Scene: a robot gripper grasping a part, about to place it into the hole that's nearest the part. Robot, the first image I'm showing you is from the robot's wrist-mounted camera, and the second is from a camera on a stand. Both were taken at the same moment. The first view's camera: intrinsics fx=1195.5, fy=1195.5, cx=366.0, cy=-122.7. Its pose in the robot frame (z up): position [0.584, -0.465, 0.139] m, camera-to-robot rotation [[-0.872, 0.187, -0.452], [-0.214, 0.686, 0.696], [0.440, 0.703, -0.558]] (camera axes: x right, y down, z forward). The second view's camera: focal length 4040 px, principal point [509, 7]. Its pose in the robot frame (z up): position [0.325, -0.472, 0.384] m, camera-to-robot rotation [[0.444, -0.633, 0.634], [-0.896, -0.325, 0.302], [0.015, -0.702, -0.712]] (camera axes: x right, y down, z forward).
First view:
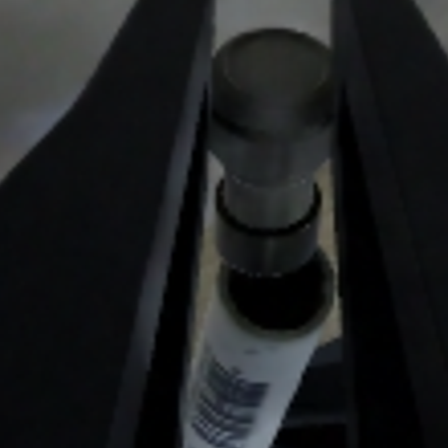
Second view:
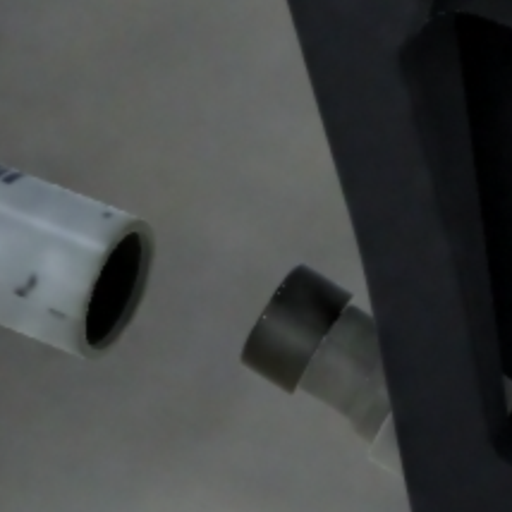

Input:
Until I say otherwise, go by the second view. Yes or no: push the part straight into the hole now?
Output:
No. Swing the part's rear end 10° toward the top of the picture and 14° nearer to the camera, pivoting on its leading end. Move the part 0.34 cm toward the bottom of the picture and 0.23 cm nearer to the camera. Then push it straight in.
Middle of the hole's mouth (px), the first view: [277, 281]
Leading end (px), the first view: [265, 237]
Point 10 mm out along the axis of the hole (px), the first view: [292, 242]
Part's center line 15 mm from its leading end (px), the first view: [271, 135]
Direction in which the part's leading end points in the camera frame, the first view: [-0.08, 0.86, 0.51]
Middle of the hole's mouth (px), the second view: [118, 290]
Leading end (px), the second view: [269, 311]
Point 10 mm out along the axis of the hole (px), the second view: [209, 326]
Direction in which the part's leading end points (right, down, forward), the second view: [-0.85, -0.51, 0.09]
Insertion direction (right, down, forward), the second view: [-0.90, -0.32, 0.31]
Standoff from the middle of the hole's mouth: 1.43 cm
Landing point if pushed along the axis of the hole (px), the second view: [139, 260]
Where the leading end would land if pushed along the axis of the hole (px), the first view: [247, 294]
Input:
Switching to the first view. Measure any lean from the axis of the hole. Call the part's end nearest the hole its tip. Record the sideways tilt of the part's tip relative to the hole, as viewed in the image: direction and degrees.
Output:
Right, 11°
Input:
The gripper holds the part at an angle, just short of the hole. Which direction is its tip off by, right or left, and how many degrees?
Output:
Right, 11 degrees
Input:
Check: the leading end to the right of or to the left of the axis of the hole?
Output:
Left
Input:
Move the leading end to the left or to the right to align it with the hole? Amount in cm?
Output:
0.30 cm right
